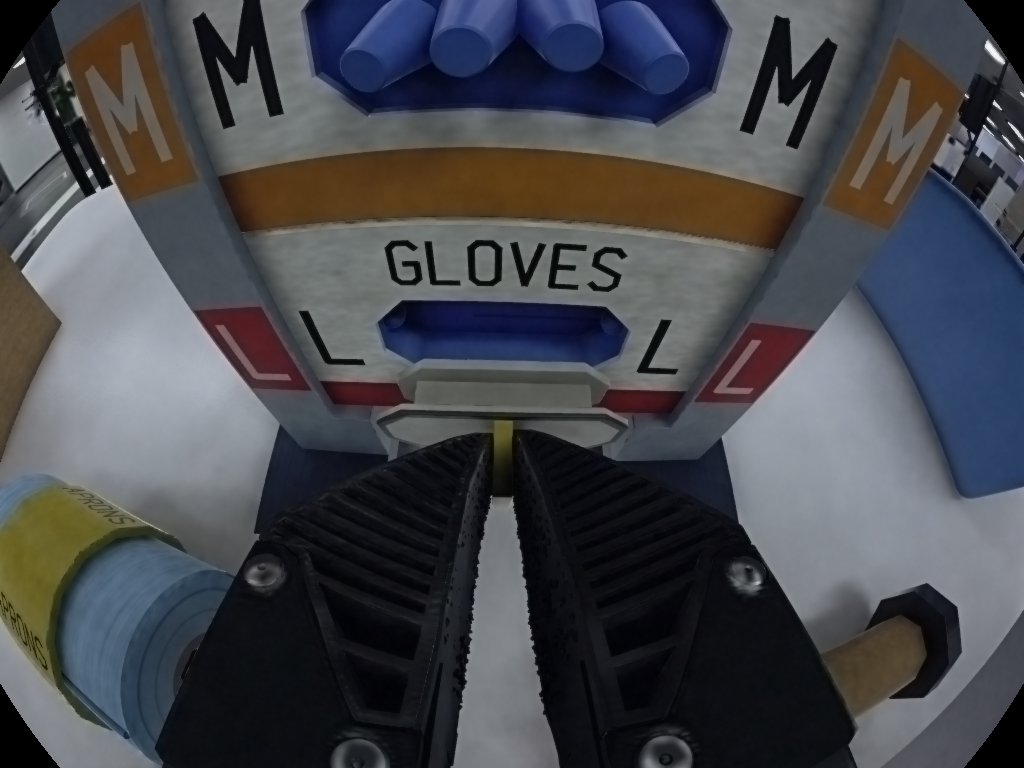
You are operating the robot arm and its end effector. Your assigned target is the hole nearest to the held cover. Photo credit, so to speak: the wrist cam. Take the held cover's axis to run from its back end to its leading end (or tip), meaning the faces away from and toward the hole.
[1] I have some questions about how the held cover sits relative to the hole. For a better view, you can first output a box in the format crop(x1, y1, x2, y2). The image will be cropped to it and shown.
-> crop(210, 160, 690, 640)
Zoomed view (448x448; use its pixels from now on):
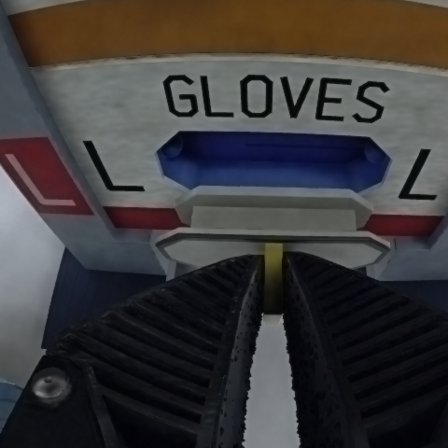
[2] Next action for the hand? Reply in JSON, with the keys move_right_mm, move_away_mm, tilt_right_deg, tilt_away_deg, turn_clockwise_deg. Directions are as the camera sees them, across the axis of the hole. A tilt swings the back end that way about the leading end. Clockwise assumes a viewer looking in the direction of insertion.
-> {"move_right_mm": -0.5, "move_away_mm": -9.9, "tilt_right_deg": 0, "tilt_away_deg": -8, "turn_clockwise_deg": 0}
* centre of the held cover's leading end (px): [273, 208]
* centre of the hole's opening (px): [272, 169]
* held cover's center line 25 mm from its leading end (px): [272, 304]
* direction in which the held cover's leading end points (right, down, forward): [0.01, -0.91, 0.42]
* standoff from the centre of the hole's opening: 5.2 mm
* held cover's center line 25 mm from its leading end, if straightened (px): [272, 300]
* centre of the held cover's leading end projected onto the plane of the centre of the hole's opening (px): [274, 192]
